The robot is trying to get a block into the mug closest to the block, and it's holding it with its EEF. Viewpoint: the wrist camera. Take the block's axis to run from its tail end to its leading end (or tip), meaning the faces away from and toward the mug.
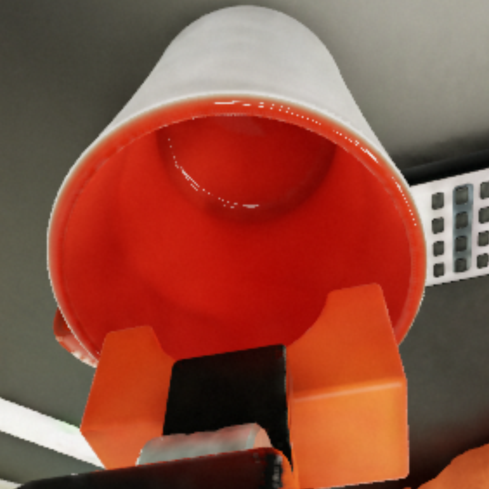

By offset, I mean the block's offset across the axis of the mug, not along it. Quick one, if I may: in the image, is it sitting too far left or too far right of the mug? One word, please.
right
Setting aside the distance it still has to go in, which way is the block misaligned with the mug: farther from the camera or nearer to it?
Farther
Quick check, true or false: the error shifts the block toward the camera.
False
